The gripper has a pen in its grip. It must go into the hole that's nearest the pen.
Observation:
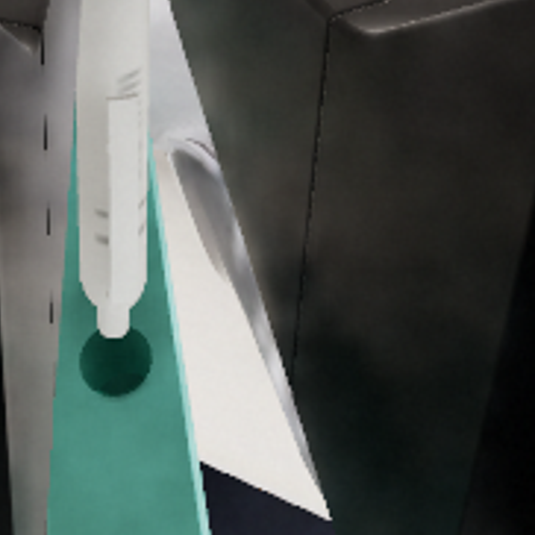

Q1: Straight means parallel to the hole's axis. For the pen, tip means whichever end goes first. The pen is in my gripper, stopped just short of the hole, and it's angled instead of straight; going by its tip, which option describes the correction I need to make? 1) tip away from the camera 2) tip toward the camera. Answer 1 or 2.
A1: 2
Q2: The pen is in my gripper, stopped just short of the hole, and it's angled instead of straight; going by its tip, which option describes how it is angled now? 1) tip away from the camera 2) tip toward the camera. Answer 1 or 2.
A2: 1
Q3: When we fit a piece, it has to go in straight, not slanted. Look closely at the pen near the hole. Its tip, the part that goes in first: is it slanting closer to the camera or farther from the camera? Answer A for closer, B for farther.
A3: B
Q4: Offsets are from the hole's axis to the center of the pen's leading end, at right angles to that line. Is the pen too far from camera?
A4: Yes
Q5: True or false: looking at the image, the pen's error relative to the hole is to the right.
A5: True
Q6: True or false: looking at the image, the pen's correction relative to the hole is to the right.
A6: False
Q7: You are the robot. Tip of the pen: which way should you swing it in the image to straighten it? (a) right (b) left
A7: a
